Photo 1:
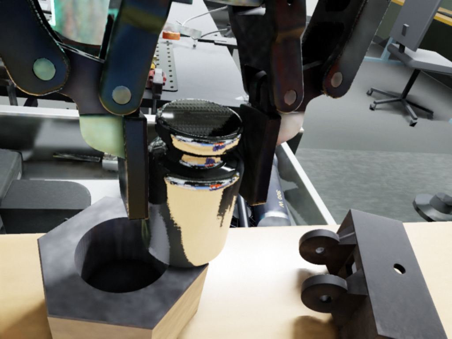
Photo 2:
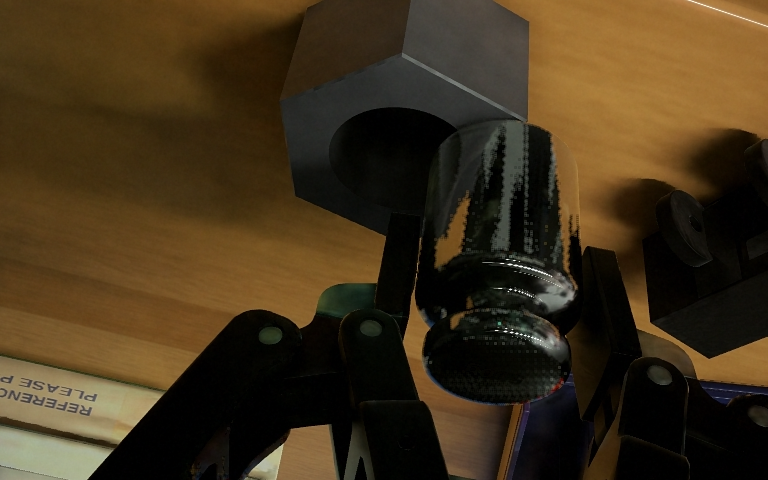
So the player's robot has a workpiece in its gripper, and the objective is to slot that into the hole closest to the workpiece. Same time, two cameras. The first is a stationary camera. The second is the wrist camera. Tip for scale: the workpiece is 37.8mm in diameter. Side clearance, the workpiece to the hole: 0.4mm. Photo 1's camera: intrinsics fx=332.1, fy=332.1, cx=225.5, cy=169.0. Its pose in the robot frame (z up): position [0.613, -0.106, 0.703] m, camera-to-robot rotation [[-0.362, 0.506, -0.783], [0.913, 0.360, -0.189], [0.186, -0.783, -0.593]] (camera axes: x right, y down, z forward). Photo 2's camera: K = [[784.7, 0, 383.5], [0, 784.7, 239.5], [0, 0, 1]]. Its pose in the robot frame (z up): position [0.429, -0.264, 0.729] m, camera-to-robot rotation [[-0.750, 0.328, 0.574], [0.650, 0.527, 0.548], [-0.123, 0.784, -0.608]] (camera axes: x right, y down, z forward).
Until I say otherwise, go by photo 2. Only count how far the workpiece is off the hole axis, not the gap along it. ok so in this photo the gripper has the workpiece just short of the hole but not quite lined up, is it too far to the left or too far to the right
too far to the right
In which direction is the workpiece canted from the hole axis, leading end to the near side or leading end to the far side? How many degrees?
Far side, 1.6°
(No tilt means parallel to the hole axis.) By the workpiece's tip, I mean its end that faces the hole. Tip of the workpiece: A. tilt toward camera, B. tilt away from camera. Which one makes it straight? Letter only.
A
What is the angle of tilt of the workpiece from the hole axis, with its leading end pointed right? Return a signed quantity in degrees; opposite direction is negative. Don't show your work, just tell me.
0.0
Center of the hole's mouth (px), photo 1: (125, 250)
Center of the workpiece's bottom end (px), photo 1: (184, 234)
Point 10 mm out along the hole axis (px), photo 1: (125, 234)
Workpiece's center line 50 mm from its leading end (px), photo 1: (198, 139)
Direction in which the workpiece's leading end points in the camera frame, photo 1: [-0.17, 0.80, 0.57]
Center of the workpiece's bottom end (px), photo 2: (502, 172)
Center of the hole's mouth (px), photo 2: (401, 162)
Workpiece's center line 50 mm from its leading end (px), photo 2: (496, 334)
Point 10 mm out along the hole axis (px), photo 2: (396, 190)
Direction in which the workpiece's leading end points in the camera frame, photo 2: [0.12, -0.77, 0.63]
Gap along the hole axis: 0.6 mm
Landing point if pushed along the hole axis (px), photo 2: (502, 170)
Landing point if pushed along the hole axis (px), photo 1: (184, 234)
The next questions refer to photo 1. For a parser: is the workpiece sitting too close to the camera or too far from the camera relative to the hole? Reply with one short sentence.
It is too far from the camera.
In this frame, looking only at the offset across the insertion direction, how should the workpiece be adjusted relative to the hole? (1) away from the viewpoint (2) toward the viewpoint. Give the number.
2
